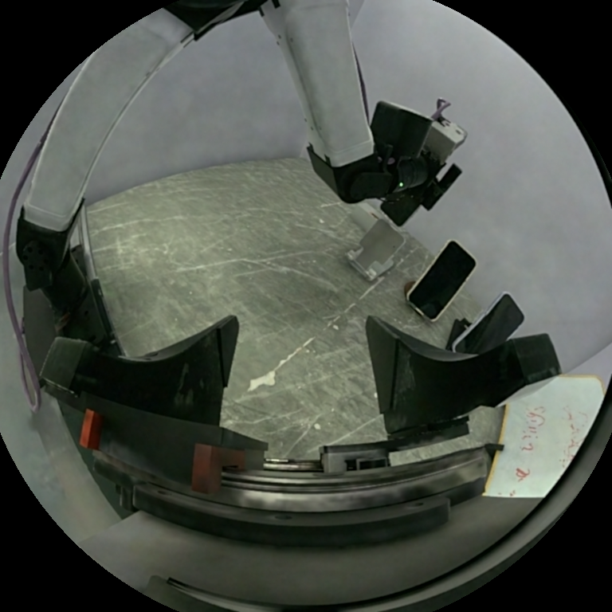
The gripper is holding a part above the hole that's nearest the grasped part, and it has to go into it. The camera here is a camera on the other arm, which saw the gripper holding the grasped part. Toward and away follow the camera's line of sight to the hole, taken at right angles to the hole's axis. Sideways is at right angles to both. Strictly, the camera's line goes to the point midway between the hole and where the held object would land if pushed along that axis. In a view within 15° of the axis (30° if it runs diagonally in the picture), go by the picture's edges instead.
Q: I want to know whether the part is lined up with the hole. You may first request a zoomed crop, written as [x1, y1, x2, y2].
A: [350, 170, 450, 270]
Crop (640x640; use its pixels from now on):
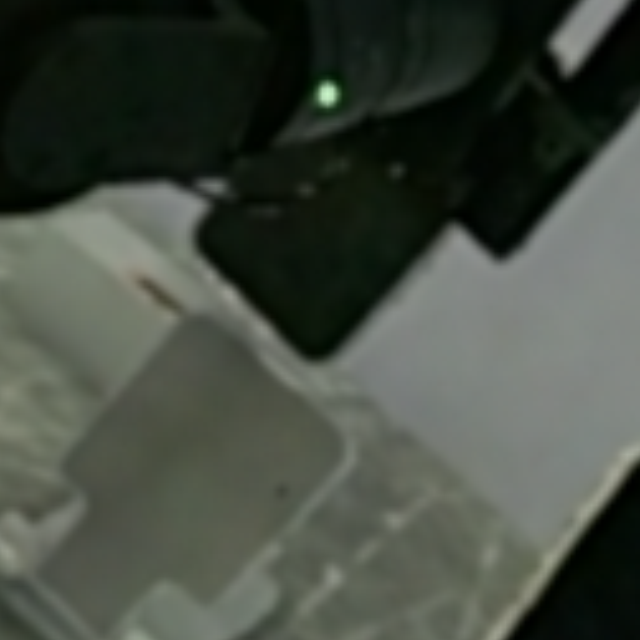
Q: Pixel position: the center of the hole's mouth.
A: (217, 343)
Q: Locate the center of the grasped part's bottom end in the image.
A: (247, 314)
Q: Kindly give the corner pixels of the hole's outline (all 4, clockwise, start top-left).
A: (132, 280), (146, 276), (302, 409), (290, 415)
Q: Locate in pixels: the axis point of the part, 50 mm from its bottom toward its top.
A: (328, 215)
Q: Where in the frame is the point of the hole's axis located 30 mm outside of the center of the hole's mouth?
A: (258, 280)
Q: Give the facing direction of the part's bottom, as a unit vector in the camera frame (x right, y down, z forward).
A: [-0.37, 0.48, 0.80]
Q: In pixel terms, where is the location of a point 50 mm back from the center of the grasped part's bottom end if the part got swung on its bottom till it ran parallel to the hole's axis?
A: (318, 207)
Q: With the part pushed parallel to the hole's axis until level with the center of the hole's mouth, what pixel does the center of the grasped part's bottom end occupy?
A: (225, 347)
